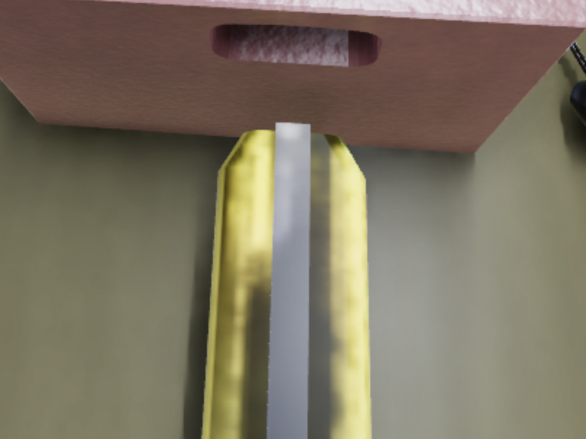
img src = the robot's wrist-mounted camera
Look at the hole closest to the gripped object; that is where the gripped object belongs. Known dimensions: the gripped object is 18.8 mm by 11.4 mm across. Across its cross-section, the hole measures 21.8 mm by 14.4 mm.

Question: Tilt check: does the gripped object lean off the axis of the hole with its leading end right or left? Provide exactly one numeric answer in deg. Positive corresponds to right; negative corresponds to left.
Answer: -1
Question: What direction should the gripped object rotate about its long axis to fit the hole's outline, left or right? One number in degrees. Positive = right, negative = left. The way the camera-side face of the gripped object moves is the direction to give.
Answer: 0
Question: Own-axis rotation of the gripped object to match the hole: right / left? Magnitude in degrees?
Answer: 0°
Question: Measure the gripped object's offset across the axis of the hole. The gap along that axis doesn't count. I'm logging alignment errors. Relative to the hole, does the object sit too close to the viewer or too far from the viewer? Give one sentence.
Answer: It sits too far from the viewer.
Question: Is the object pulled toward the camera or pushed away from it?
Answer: pushed
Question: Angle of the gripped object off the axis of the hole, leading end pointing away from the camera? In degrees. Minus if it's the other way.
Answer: 1
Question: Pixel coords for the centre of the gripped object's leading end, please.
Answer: (291, 135)
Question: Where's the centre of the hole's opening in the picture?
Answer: (294, 45)
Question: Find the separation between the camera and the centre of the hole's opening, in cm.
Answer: 11.6 cm
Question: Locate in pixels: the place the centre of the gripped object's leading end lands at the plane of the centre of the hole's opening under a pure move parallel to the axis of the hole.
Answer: (294, 70)
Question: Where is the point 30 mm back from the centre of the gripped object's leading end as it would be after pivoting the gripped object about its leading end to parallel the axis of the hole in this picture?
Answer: (282, 394)
